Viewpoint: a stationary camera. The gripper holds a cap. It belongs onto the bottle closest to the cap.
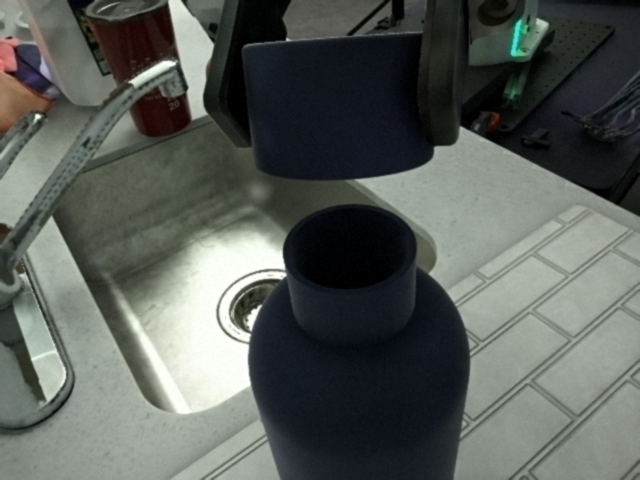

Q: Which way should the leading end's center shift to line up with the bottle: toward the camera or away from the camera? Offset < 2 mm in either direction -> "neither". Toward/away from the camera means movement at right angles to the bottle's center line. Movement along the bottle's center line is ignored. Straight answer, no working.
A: neither
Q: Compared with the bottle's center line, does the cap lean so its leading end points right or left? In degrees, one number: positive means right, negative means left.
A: -1
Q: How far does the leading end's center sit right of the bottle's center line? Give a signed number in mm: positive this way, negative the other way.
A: +0.2
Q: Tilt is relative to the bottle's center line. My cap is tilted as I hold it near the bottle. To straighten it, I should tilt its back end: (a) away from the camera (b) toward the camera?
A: b
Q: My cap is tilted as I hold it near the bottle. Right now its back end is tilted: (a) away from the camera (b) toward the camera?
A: a
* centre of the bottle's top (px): [348, 245]
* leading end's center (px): [343, 160]
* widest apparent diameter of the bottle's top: 134 px
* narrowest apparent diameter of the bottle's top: 90 px
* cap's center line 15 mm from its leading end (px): [339, 96]
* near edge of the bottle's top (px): [352, 295]
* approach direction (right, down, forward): [0.09, 0.74, 0.66]
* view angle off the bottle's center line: 48°
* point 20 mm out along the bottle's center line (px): [344, 186]
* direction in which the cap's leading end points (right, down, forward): [0.07, 0.94, 0.33]
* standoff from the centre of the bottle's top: 27.3 mm
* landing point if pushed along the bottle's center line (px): [349, 244]
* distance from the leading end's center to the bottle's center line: 0.3 mm
